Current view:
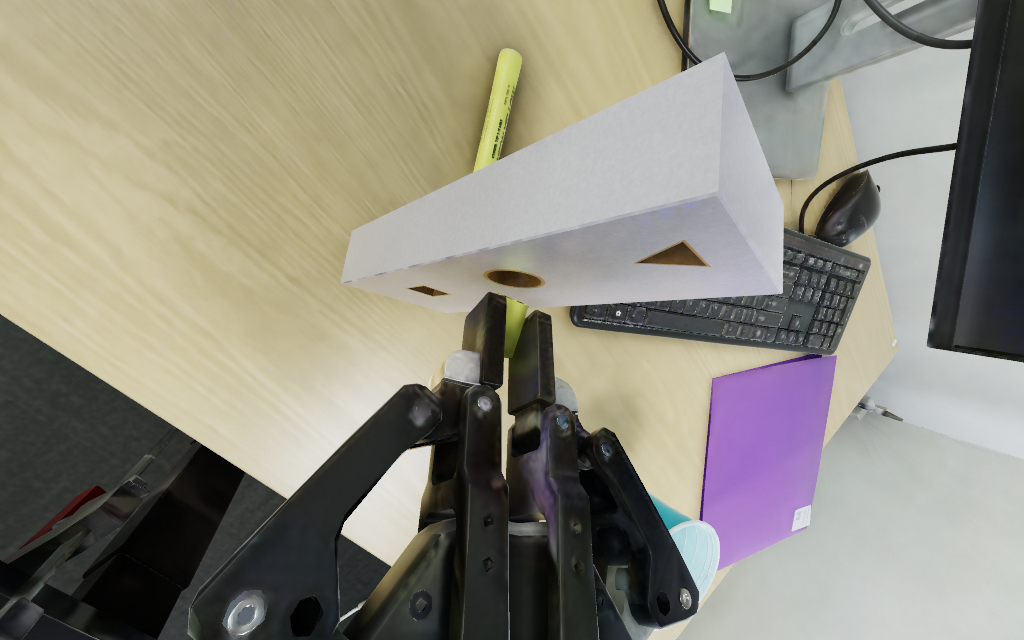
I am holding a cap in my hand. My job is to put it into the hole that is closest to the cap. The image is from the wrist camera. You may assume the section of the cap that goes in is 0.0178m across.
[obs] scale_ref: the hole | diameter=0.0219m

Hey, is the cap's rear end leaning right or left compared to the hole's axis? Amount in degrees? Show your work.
Leading end at (512, 299)
10 mm back along its center line: (503, 321)
If it were straight, that would be at (509, 323)
The difference has a component of 5.9 px left
At about 2.46 px/mm, that's 5.9 / 2.46 = 2.4 mm
Its rear end leans asin(2.4 / 10) = 14° that way, so its leading end points right
=> Left, 14°
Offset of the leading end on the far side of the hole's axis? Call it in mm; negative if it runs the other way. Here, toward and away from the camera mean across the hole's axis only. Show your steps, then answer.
Leading end at (512, 299), hole at (514, 279)
Gap along the axis ≈ 7.0 mm
Pushed straight in, it lands at (514, 282)
Its miss has a component of 2.9 px away from the camera
Scale that way ≈ 0.67 px/mm
Offset = 2.9 / 0.67 = 4.3 mm
=> 4.3
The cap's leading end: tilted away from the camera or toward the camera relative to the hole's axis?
Toward
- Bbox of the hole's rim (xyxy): [487, 270, 541, 287]
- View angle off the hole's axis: 74°
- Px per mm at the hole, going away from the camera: 0.7
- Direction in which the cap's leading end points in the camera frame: [0.37, -0.92, -0.10]
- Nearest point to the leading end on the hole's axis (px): (511, 296)
